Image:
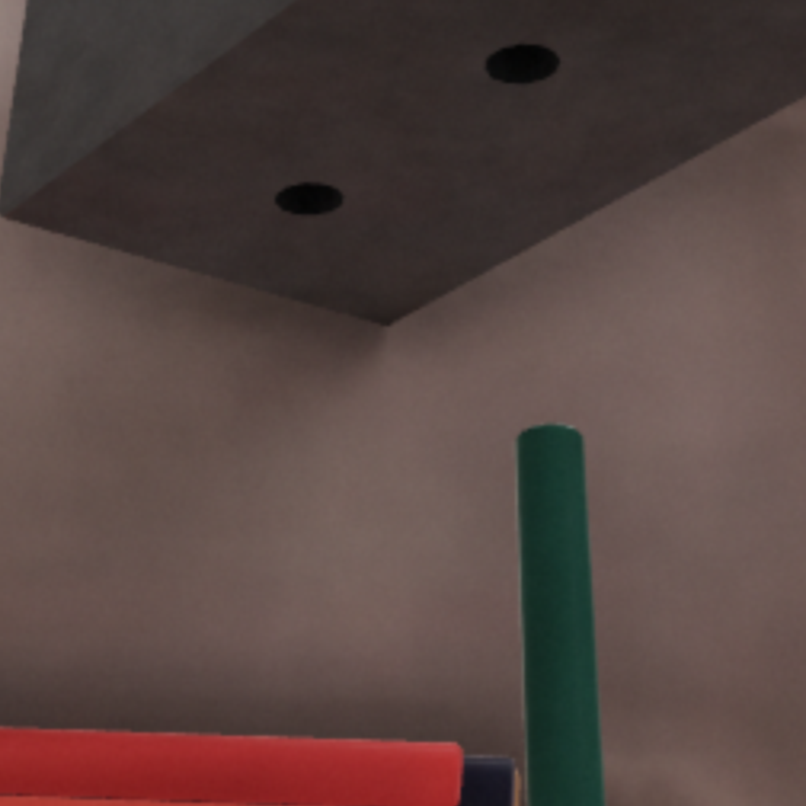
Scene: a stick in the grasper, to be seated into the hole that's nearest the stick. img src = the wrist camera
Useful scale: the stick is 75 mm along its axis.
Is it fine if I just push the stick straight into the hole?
Yes. It's lined up and straight, so slide it straight in.
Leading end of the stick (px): (548, 435)
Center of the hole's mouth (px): (522, 64)
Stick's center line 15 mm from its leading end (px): (558, 652)
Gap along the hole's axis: 0.0312 m
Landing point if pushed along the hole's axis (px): (526, 65)
